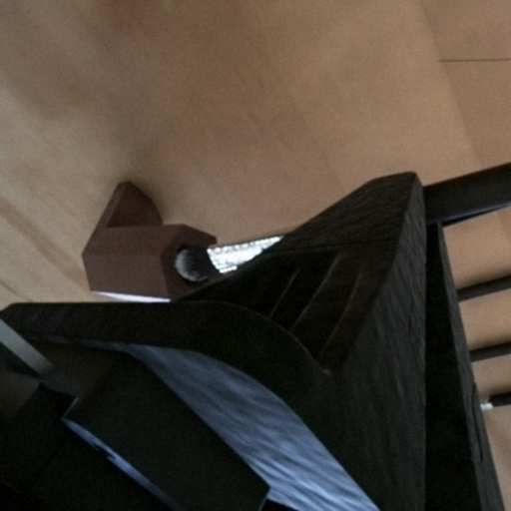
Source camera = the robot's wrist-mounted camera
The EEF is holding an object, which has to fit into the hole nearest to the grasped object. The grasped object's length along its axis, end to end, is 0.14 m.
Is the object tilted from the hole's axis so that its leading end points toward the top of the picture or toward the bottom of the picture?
down

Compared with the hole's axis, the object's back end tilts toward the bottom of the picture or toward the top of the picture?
up

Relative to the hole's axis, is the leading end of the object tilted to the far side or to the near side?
near side

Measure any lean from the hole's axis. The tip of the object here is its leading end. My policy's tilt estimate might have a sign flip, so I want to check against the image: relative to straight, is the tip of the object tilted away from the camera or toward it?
The tip is tilted toward the camera.

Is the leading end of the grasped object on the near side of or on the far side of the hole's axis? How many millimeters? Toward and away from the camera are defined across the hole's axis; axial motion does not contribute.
near side, 9 mm

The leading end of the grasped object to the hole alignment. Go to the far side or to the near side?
far side

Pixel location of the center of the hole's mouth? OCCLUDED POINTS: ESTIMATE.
(193, 266)

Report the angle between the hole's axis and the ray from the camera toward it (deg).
40.3°

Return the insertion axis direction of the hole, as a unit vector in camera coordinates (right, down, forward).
[-0.73, -0.01, 0.68]

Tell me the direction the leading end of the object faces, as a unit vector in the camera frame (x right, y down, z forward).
[-0.78, 0.20, 0.60]

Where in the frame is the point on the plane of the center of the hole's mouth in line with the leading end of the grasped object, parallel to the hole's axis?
(170, 269)

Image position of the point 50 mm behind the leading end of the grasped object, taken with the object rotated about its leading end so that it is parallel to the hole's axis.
(320, 275)

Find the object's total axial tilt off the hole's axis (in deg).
13.0°
